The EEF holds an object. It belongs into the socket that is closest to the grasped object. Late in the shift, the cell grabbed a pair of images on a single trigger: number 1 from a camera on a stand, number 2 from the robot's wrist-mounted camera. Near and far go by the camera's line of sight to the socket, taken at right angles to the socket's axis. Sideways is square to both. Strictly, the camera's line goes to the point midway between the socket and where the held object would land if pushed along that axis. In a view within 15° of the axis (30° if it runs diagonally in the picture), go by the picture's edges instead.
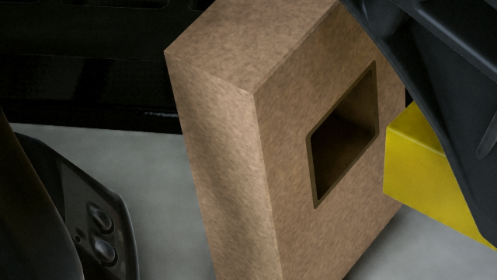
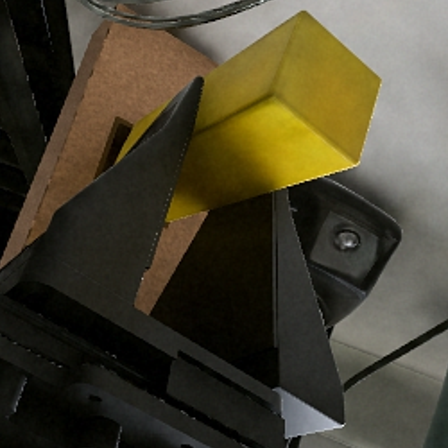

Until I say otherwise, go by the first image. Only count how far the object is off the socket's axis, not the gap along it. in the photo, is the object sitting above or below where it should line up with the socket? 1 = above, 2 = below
1
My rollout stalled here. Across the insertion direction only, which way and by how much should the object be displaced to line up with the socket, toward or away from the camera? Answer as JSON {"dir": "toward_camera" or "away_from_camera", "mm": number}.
{"dir": "away_from_camera", "mm": 3.9}
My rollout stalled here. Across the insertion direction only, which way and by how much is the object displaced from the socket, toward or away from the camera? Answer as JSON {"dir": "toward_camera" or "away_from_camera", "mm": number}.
{"dir": "toward_camera", "mm": 3.9}
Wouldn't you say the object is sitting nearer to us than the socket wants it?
Yes
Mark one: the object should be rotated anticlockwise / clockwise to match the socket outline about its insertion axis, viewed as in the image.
anticlockwise
